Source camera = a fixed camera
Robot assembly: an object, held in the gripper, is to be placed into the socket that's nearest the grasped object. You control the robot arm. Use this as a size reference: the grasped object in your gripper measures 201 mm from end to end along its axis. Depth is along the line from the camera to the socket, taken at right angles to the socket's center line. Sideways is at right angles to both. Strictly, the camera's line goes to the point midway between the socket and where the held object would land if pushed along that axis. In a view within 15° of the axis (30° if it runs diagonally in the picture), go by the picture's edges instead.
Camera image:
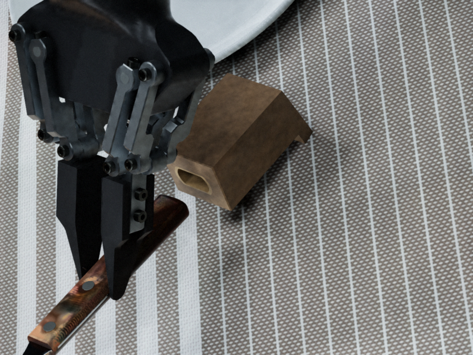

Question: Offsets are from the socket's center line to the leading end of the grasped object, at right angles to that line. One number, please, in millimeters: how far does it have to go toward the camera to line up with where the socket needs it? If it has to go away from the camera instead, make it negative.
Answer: +10.5 mm

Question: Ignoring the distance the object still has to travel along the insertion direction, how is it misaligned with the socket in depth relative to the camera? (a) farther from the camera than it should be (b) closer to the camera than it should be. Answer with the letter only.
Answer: a

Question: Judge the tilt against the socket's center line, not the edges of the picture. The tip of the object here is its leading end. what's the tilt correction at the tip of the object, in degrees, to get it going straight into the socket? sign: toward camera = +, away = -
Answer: +6°

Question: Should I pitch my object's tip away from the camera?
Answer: No.

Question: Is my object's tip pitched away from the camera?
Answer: Yes.
